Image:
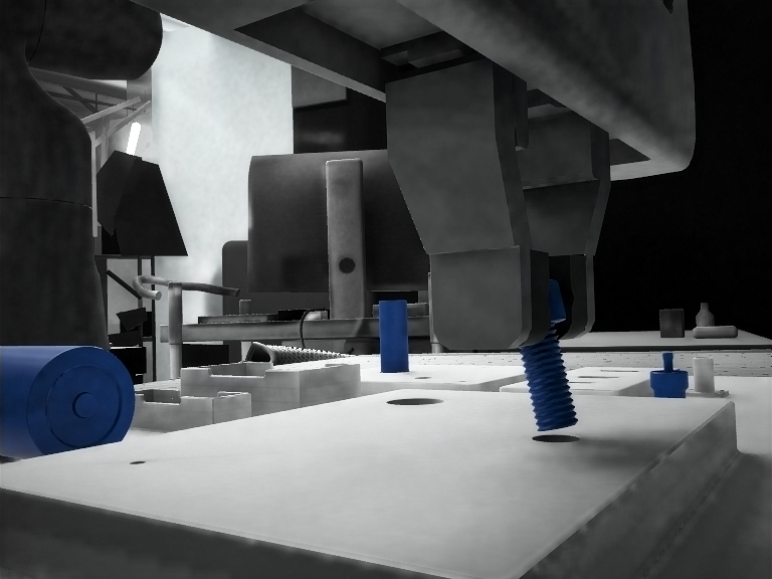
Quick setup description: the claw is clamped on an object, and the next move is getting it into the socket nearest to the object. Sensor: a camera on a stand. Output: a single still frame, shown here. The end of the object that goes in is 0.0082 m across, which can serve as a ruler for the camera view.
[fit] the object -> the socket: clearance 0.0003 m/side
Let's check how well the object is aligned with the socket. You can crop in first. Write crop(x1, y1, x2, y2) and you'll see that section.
crop(500, 310, 640, 450)
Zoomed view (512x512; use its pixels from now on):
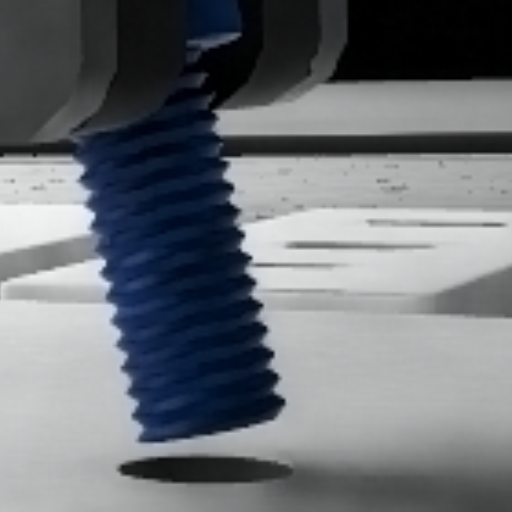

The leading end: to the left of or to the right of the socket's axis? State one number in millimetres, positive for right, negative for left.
0.5

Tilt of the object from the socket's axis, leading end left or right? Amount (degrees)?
10.7° right

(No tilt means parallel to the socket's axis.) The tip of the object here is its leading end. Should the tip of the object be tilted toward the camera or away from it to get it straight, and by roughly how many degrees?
Away from the camera, 4.2°

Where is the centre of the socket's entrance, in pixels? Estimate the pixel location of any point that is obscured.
[205, 467]

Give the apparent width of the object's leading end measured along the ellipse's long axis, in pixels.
154

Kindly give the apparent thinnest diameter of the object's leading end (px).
13

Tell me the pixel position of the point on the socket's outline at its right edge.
[292, 468]

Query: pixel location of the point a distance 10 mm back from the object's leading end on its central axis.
[170, 245]

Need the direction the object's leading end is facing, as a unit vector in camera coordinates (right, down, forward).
[0.19, 0.97, -0.15]

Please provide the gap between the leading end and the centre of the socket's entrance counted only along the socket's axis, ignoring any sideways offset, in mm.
2.1

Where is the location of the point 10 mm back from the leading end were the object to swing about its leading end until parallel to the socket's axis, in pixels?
[205, 242]

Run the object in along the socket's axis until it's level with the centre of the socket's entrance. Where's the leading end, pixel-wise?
[214, 468]

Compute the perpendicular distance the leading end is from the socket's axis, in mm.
0.5
